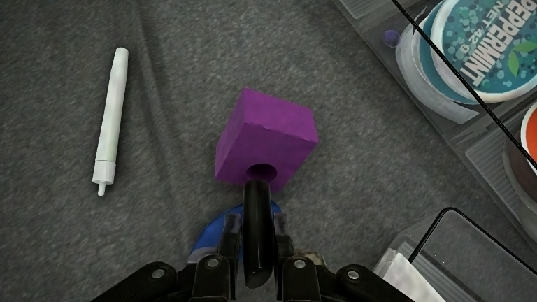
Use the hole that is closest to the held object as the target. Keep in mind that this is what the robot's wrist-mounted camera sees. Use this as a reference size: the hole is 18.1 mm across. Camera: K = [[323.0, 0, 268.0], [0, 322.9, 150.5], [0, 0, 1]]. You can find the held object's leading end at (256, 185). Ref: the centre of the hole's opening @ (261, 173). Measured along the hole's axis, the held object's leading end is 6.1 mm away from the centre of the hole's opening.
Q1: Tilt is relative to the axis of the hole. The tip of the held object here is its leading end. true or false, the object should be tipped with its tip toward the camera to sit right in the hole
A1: false
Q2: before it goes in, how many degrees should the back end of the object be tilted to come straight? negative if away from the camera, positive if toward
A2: +5°
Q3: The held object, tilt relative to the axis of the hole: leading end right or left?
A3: right
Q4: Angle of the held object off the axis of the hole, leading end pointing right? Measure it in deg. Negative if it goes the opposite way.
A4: 2
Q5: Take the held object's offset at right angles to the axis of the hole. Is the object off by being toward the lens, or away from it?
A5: Away from the lens, 2 mm.
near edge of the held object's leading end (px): (256, 178)
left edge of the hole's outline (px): (245, 174)
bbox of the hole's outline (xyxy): [245, 163, 277, 183]
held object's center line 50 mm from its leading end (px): (257, 277)
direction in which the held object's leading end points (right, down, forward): [-0.03, -0.80, 0.60]
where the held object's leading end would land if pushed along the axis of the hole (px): (256, 176)
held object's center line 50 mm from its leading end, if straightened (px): (261, 273)
